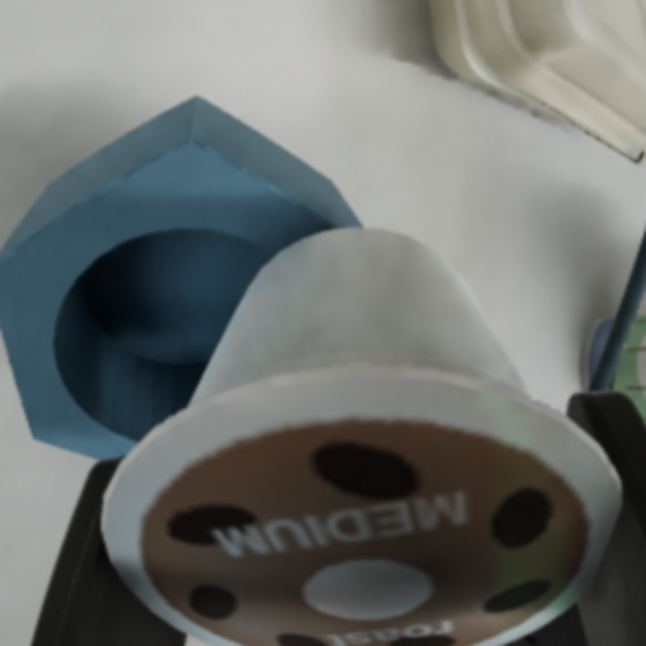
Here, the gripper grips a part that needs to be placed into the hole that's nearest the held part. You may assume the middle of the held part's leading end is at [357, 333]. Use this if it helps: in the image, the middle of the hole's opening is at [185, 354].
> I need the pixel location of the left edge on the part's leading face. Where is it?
[243, 342]
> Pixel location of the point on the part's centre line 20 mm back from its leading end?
[360, 418]
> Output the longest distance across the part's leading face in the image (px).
232
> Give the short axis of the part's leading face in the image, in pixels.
194
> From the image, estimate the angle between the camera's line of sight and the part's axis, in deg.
33
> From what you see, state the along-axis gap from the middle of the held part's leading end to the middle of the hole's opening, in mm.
5.8
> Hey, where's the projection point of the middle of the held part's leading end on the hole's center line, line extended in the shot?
[186, 376]
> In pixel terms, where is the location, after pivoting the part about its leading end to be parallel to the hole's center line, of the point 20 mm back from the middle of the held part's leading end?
[396, 420]
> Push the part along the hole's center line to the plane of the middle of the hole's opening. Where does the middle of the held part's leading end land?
[349, 313]
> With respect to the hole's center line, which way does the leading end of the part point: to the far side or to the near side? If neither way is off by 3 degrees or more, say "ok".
far side
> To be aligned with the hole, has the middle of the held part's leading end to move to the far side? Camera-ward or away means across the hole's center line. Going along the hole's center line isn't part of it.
yes
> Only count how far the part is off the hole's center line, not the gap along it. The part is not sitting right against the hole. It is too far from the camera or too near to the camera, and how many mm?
Too near to the camera, by 0.9 mm.
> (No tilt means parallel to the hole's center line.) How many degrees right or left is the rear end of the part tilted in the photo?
13° left.
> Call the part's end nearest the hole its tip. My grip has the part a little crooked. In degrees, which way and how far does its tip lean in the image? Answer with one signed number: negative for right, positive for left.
-13°
